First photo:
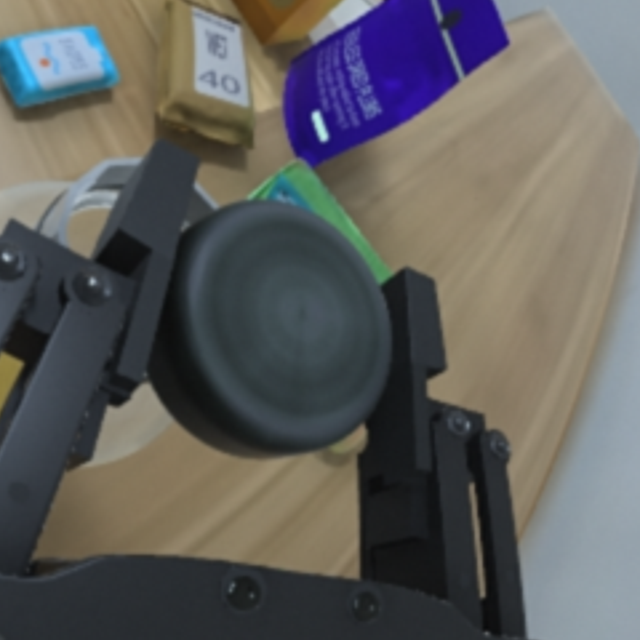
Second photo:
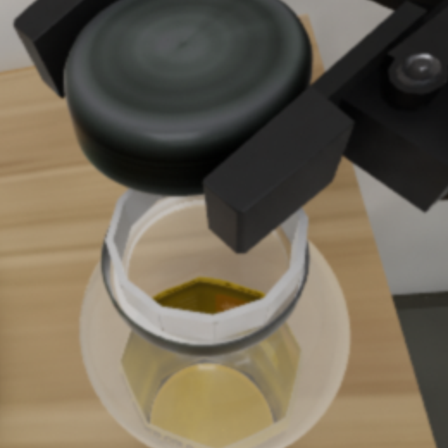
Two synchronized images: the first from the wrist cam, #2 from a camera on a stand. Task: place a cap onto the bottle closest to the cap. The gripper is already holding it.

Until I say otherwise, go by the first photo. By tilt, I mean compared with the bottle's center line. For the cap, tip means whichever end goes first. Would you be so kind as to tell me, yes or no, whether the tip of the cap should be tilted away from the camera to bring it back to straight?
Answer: No

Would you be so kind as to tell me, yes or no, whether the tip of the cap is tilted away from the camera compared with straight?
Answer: Yes

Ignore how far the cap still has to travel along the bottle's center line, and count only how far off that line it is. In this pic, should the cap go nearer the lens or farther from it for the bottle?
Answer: Nearer

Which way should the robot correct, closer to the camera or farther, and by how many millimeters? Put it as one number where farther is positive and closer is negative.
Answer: -2 mm

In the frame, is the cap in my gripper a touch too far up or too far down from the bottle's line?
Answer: down

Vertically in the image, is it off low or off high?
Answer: Low
